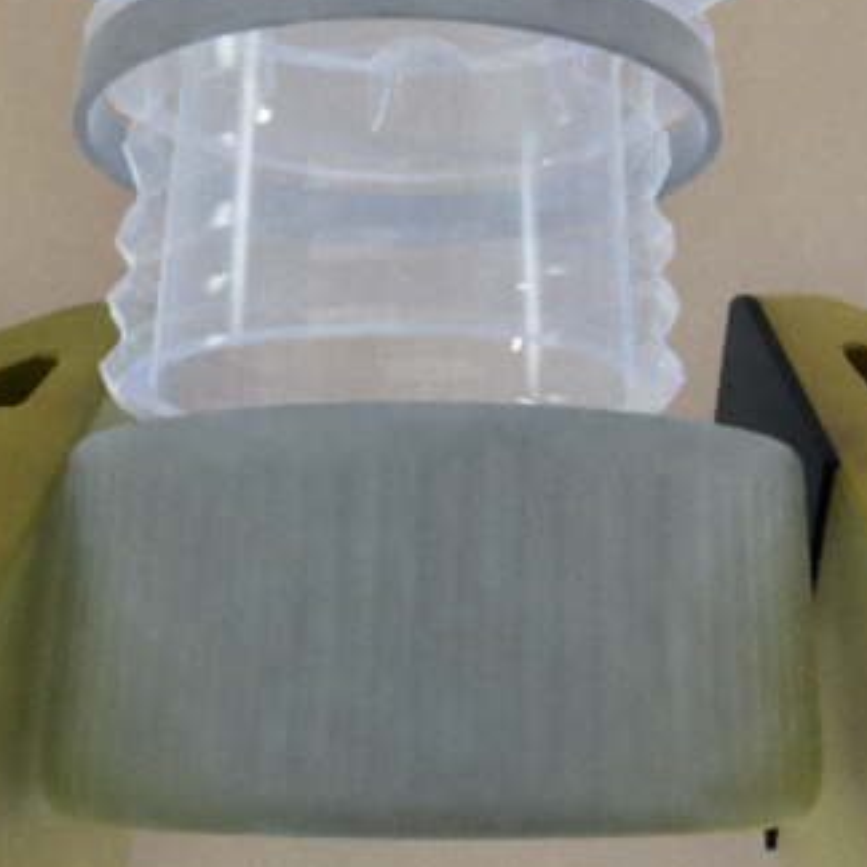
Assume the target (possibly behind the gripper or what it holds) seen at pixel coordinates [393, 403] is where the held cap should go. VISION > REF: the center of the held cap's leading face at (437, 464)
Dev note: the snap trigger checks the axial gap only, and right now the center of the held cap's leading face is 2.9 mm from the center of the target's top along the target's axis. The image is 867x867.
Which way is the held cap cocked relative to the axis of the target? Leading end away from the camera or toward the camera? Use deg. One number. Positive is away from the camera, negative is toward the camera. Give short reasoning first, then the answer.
If it were straight, the held cap would be seen about 80° from end-on
It's seen about 82° from end-on
Its rear end leans 82 - 80 = 2° away from the camera, so its leading end points toward the camera
Answer: -2
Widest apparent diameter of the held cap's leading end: 729 px
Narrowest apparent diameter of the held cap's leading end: 107 px
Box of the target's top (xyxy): [97, 329, 683, 456]
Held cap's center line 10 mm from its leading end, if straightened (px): (435, 697)
